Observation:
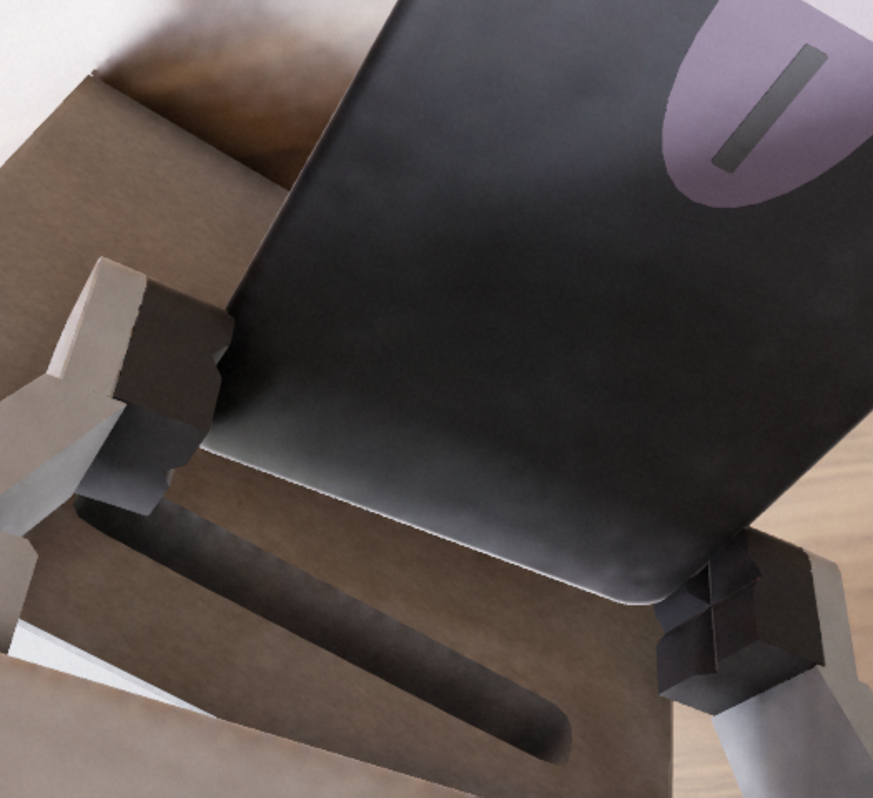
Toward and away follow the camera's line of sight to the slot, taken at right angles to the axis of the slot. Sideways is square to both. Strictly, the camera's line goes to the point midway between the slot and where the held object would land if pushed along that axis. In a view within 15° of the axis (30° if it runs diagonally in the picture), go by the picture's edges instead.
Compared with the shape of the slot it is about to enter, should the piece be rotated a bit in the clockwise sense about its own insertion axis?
Yes

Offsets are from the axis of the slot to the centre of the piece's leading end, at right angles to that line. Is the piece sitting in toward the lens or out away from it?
out
